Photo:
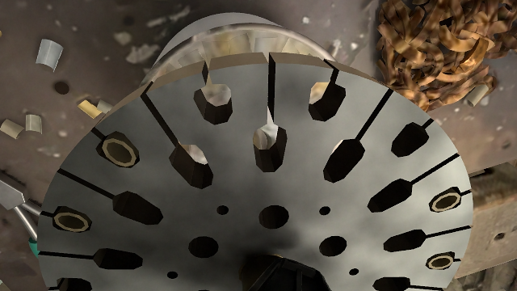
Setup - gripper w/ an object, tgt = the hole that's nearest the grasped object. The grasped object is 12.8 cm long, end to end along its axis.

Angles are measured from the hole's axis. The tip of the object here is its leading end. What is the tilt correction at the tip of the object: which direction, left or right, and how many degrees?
Left, 4°
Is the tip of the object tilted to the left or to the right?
The tip is tilted to the right.
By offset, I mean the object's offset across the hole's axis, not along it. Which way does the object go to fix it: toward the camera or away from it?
Away from the camera, 5.6 mm.
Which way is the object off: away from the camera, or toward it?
toward
